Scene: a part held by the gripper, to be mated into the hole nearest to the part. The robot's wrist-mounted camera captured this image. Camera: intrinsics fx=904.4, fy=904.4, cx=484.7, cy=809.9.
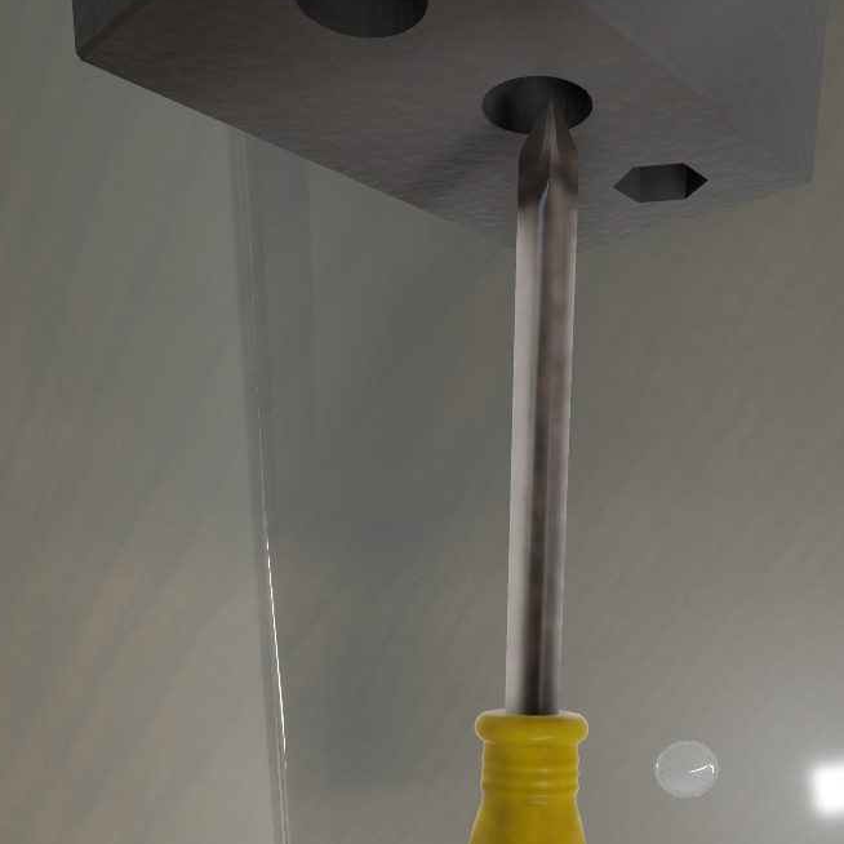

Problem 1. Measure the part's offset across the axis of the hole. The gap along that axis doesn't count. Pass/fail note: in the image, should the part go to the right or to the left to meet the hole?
To the left

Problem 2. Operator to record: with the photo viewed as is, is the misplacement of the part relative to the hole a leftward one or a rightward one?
Rightward

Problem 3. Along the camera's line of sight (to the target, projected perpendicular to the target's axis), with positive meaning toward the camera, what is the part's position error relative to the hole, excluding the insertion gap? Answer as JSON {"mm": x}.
{"mm": 3}
